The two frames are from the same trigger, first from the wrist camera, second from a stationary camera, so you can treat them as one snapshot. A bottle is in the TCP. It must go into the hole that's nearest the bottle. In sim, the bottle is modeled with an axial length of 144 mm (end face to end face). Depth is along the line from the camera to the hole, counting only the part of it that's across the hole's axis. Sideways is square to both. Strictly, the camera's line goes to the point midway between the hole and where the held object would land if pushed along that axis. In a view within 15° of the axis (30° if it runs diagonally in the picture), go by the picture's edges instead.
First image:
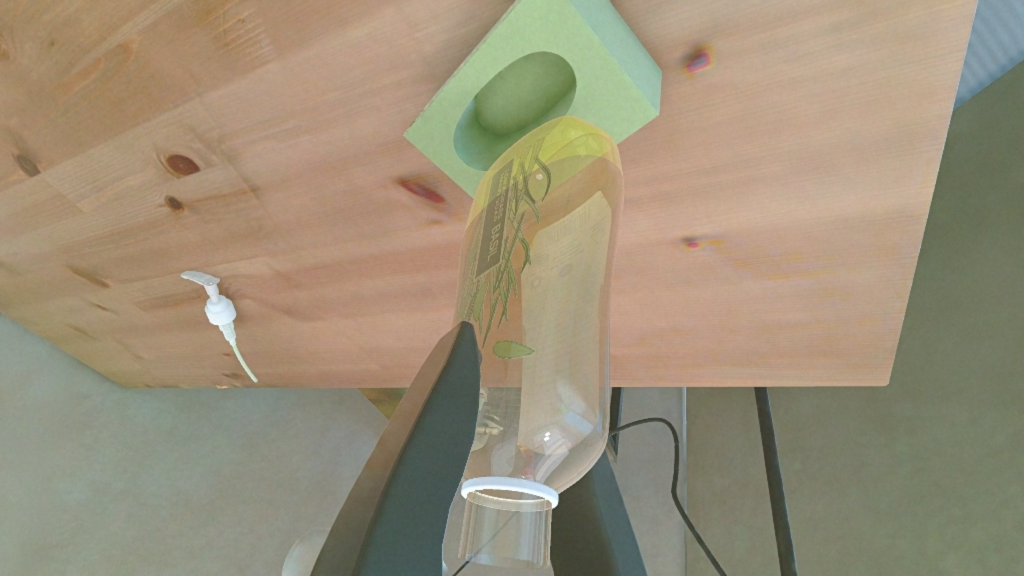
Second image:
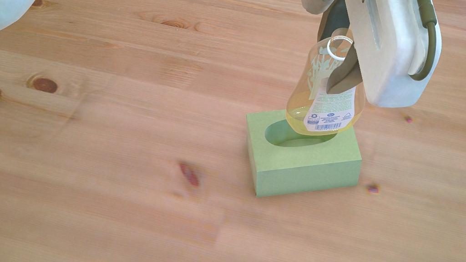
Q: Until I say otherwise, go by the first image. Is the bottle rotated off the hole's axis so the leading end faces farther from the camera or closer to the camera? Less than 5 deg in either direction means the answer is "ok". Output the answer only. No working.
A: ok

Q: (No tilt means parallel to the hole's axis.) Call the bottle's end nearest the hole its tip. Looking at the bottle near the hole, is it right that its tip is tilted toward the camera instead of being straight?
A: Yes

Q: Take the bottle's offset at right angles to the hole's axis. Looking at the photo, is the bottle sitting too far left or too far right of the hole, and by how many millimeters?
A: Too far right, 22.6 mm
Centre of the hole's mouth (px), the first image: [509, 118]
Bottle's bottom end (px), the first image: [539, 173]
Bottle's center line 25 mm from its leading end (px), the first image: [535, 213]
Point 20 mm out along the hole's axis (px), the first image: [499, 138]
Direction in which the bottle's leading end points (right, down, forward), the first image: [0.10, -0.79, 0.60]
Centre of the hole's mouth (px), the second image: [301, 131]
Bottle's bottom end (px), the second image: [321, 119]
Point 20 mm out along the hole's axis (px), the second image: [302, 119]
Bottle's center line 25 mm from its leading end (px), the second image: [324, 107]
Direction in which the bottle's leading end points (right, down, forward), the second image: [-0.04, 0.48, 0.88]
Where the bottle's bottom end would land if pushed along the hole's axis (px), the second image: [318, 143]
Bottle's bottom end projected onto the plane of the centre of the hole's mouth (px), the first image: [556, 126]
